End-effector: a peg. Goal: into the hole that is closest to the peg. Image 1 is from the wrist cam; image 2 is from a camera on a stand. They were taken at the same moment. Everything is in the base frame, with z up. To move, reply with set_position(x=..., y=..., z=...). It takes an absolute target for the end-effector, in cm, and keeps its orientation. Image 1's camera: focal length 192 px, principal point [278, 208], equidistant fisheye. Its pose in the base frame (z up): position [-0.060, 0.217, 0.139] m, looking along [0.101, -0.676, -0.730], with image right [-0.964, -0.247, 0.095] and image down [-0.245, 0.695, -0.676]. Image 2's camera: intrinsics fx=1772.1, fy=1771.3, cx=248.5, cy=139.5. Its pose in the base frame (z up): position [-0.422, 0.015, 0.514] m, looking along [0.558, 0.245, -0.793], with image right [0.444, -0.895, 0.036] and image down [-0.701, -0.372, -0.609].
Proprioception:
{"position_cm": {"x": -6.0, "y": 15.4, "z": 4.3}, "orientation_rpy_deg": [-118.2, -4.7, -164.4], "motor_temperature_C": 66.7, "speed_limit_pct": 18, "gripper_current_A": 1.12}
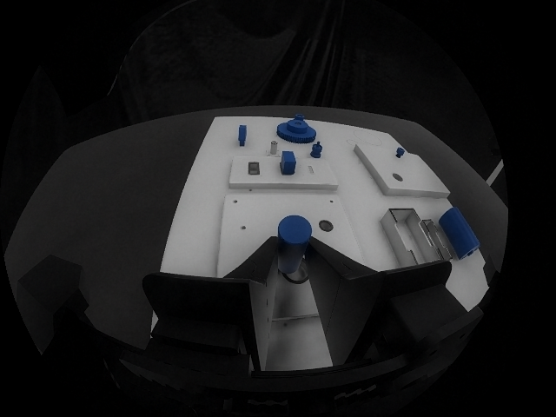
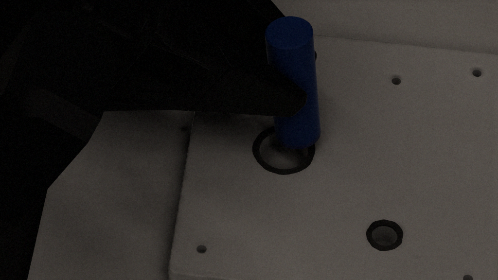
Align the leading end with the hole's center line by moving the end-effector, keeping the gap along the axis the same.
set_position(x=-6.7, y=15.6, z=4.3)
